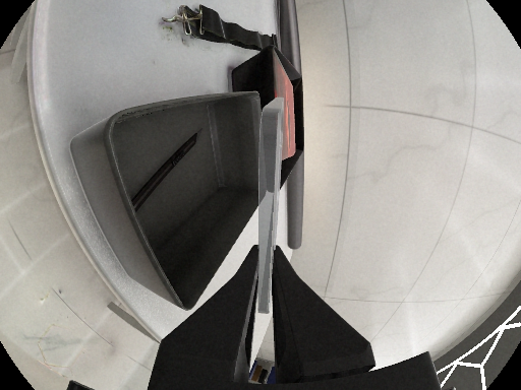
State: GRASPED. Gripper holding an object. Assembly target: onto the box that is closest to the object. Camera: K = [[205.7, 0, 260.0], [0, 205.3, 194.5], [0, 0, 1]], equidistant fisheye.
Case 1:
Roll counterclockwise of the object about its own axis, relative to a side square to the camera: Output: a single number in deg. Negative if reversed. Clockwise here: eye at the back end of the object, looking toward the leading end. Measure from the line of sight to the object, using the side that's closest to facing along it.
24
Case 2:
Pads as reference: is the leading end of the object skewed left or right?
left
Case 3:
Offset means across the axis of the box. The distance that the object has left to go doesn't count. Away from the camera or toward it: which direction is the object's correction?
Toward the camera.
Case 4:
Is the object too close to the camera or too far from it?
Too far
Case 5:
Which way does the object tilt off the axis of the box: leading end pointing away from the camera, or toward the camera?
toward
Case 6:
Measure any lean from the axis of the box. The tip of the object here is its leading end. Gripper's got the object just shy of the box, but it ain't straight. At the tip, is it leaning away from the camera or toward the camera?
Toward
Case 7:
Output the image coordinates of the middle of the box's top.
[229, 174]
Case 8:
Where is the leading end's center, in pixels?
[270, 177]
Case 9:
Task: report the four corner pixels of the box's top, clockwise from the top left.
[102, 114], [259, 90], [267, 192], [188, 317]
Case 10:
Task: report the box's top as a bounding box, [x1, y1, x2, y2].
[102, 90, 267, 317]
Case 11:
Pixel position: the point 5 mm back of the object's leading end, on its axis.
[276, 178]
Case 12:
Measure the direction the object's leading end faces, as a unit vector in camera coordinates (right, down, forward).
[-0.99, -0.06, 0.09]
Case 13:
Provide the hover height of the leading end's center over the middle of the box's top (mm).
30.4 mm
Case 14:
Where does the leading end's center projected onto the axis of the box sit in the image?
[262, 176]
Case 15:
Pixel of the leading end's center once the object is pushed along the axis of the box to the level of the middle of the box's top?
[241, 176]
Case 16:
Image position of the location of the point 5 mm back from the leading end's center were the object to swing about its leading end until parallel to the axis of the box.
[276, 178]
